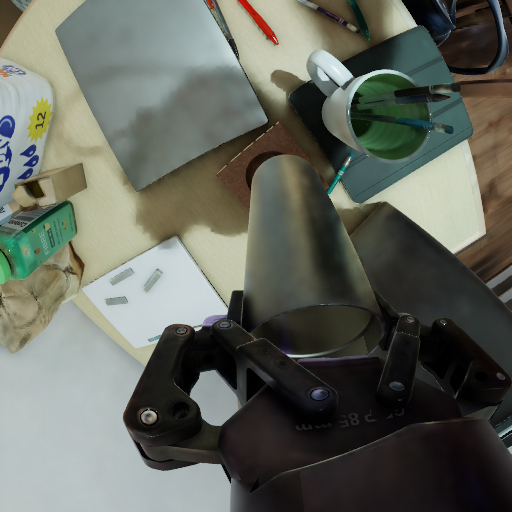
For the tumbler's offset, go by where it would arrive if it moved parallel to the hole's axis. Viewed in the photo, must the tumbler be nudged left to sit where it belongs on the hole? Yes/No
Yes

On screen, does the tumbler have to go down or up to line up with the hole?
Down

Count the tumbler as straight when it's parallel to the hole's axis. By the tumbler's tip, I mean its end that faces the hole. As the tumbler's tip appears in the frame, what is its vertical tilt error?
Tip tilted up

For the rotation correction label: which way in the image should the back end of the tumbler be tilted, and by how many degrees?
Left, 3°

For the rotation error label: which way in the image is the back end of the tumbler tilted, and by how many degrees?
Right, 3°
